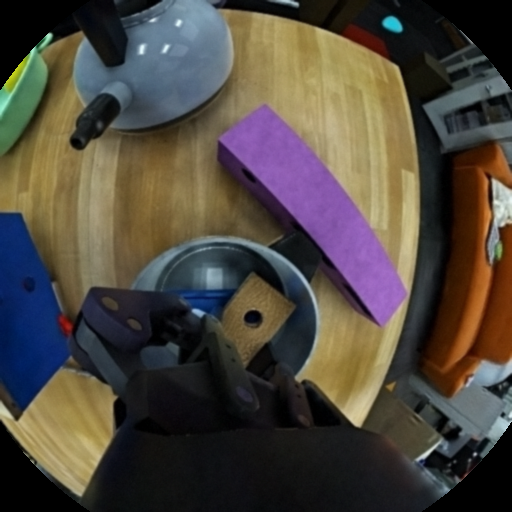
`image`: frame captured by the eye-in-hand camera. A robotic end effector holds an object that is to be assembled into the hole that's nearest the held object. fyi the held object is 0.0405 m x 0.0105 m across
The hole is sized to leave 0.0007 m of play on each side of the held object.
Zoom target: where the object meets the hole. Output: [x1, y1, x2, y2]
[130, 170, 340, 380]
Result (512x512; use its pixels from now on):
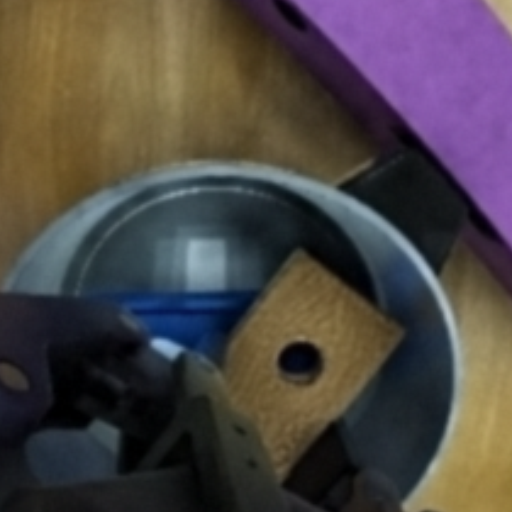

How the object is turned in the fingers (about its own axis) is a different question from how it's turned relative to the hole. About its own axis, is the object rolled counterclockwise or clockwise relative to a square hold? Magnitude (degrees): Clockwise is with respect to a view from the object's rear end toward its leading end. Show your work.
Across its leading end, its midline runs from (299, 247) to (404, 327)
Square in the fingers, that would run from (299, 247) to (403, 326)
So it's rolled about 1° counterclockwise
Final answer: Counterclockwise, 1°

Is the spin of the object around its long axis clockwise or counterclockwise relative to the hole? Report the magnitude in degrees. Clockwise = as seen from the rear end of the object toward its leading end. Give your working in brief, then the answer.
Across its leading end, its midline runs from (299, 247) to (404, 327)
Matched to the hole, that would run from (301, 248) to (400, 324)
So it's rolled about 10° counterclockwise
Final answer: Counterclockwise, 10°

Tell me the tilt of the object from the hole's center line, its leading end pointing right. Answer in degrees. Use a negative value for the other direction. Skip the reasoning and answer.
-7

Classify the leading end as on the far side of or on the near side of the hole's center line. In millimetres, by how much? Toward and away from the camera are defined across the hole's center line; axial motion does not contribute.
Unclear from this view: somewhere between 2.0 mm to the far side and 14.0 mm to the far side. A closer look or another angle would help.
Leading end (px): (353, 288)
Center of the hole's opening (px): (448, 186)
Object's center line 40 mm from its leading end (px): (271, 392)
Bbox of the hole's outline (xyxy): [395, 134, 498, 237]
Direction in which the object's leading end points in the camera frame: [0.61, -0.79, 0.06]
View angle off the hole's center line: 76°
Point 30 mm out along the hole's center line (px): (378, 260)
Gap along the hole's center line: 40.9 mm
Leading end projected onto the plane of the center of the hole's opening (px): (446, 189)
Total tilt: 7°
